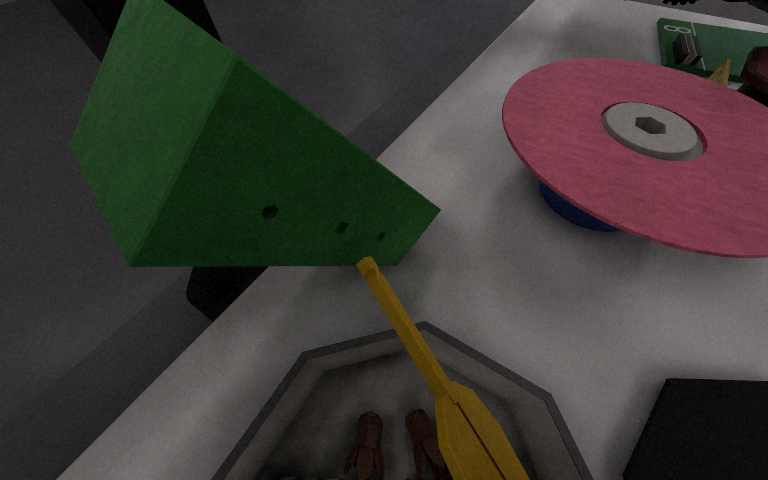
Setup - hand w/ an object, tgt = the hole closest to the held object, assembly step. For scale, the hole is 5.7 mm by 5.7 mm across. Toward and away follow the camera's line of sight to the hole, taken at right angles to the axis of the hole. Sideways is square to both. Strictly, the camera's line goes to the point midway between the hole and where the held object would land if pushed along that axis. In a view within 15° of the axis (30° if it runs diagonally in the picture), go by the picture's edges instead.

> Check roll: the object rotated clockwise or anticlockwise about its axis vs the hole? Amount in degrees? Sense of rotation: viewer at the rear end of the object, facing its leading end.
Can't tell exactly from this view: probably between 14° clockwise and 20° anticlockwise. I'd look again from closer, or from another side.
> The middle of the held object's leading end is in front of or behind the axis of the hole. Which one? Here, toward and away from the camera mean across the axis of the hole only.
In front
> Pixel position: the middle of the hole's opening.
[341, 227]
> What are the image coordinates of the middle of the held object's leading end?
[363, 260]
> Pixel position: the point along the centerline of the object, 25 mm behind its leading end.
[400, 320]
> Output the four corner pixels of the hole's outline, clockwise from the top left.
[341, 221], [349, 223], [342, 233], [334, 232]
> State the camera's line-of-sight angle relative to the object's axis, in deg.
72
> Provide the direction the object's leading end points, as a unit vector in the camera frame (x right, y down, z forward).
[-0.52, -0.79, 0.32]
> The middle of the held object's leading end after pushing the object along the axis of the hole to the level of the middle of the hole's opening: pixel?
[329, 226]
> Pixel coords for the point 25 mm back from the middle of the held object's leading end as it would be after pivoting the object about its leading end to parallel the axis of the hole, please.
[412, 308]
